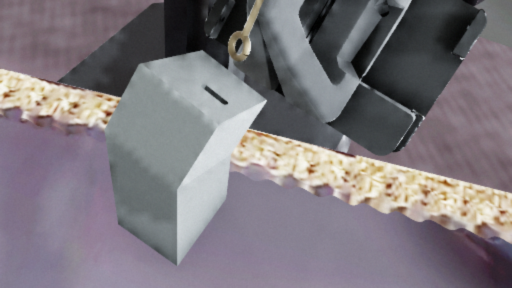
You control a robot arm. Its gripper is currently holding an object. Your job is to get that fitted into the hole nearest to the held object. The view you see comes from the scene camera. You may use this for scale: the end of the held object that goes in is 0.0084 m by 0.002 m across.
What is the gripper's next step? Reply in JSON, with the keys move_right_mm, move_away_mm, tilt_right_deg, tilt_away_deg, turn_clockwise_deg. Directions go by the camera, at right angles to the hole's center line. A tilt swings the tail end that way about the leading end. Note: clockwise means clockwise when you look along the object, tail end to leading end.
{"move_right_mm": 0.7, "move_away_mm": 4.4, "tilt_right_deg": 6, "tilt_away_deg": 5, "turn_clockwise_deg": -25}
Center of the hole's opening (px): (214, 94)
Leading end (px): (233, 59)
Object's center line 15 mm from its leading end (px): (255, 11)
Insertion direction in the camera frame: [-0.52, 0.75, 0.42]
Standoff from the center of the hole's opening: 14 mm
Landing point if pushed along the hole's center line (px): (209, 98)
